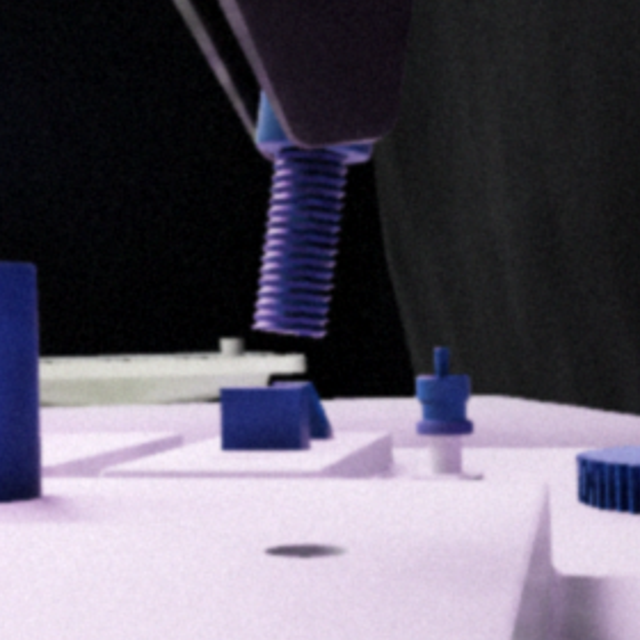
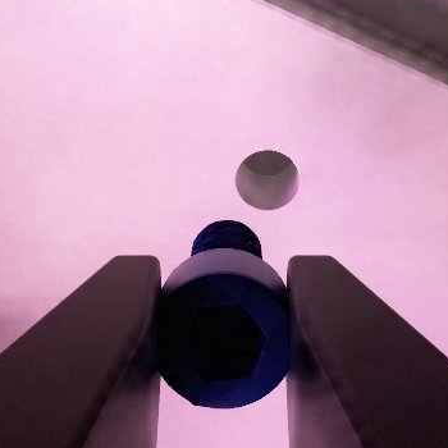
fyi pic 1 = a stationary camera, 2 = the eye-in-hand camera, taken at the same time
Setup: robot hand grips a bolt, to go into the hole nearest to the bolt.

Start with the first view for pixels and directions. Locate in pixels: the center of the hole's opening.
[307, 550]
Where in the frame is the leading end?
[288, 332]
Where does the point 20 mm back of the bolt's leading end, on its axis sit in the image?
[313, 156]
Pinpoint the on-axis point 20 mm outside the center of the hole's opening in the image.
[301, 364]
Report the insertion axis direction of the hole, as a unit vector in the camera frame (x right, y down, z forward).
[0.03, 1.00, -0.03]
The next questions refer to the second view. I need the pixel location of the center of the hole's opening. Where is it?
[267, 180]
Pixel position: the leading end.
[226, 252]
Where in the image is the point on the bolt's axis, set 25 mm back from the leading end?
[221, 326]
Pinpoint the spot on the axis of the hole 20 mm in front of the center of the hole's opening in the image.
[268, 238]
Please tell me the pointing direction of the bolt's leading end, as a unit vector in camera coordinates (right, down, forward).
[-0.04, -0.22, 0.97]
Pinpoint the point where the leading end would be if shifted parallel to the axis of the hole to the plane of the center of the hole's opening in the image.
[232, 181]
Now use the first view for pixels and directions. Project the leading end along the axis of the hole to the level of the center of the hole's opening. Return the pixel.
[295, 543]
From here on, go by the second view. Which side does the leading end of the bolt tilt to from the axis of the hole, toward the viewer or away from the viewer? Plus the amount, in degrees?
away, 10°
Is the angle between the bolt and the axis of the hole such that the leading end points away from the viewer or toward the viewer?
away
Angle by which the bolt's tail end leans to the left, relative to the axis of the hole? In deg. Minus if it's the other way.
-1
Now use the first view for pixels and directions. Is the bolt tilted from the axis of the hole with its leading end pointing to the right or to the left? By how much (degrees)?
left, 10°
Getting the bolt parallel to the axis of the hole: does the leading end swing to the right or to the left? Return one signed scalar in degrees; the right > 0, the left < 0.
10
